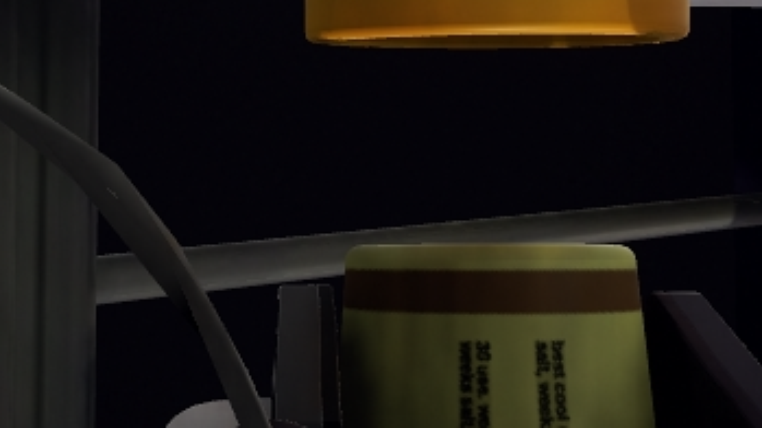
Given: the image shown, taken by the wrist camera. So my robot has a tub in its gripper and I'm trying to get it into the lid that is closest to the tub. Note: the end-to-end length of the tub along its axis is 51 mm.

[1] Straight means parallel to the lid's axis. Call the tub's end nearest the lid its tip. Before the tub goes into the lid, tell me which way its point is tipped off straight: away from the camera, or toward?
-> Away
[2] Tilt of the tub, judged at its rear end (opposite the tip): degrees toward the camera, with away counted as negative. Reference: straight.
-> 7°
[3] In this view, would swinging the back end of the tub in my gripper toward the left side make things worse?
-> No
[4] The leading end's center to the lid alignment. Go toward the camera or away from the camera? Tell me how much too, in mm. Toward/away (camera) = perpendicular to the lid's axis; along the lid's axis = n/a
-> Hard to tell from this view: somewhere between 10.0 mm toward and 18.0 mm away. I'd look again from closer, or from another side.
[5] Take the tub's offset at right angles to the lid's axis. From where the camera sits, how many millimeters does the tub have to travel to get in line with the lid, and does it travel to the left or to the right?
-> 0.8 mm, to the right
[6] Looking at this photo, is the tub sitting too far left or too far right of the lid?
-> It's sitting too far left.
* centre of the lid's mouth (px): (492, 40)
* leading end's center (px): (487, 244)
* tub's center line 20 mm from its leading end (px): (492, 401)
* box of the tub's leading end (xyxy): [346, 243, 633, 246]
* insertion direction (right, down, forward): [0.00, -1.00, 0.05]
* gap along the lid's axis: 27.2 mm
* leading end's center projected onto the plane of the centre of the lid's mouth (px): (485, 39)
